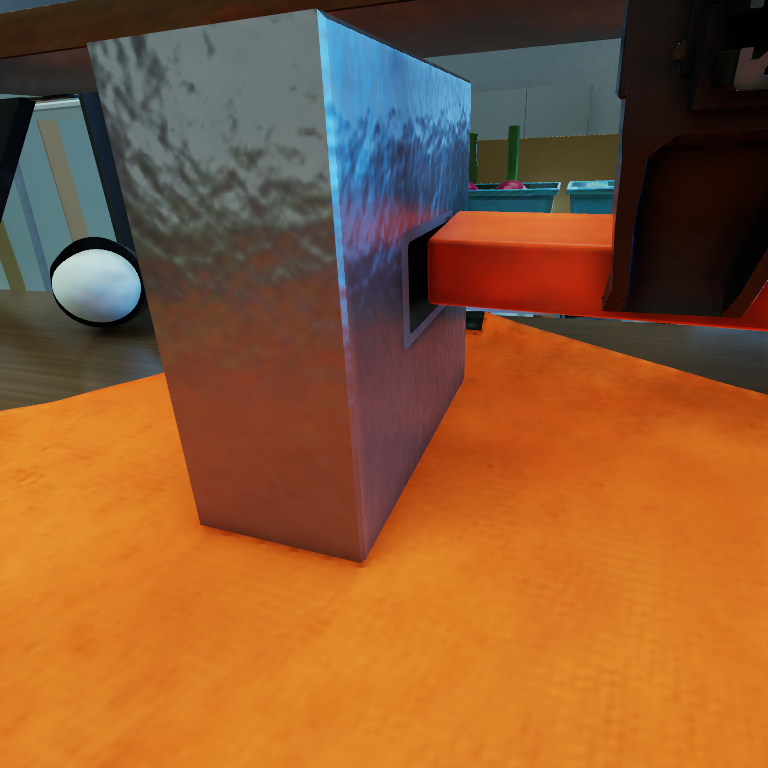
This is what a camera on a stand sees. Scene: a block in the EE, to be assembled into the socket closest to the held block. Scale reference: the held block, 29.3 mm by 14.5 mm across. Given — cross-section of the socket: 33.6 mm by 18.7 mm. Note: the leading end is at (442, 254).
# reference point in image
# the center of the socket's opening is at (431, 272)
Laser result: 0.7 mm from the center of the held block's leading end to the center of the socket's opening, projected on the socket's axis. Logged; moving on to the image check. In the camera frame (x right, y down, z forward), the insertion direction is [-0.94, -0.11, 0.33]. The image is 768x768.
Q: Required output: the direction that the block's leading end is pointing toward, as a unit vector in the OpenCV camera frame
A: [-0.94, -0.13, 0.32]

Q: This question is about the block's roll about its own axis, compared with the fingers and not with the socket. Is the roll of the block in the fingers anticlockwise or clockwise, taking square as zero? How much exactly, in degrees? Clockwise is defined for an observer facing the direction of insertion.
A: 0°

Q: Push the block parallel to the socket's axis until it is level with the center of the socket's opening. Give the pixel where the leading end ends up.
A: (439, 254)

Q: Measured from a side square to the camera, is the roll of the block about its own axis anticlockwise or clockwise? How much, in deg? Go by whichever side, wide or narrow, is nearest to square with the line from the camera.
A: anticlockwise, 16°

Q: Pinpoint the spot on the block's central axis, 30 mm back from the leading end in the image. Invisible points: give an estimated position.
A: (576, 261)

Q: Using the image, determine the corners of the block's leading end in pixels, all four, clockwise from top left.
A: (425, 239), (457, 209), (456, 266), (426, 305)

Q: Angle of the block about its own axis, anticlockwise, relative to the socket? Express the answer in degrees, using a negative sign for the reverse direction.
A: +5

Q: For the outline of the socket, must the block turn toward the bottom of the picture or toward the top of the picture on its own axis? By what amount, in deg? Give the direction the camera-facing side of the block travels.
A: up, 5°

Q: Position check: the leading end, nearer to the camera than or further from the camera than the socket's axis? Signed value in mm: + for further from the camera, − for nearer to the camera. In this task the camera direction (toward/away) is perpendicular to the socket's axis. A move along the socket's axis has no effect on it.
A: +6.9

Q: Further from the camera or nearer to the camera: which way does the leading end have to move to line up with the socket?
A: nearer

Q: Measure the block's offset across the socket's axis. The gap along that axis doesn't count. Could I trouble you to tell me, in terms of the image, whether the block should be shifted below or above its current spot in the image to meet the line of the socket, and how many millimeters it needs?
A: Below, 4.2 mm

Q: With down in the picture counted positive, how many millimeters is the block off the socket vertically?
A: -4.2 mm

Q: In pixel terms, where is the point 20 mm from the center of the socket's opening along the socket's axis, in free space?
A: (521, 275)

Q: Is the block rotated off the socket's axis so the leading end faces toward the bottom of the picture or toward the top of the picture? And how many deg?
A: up, 1°

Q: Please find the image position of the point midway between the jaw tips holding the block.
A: (665, 283)
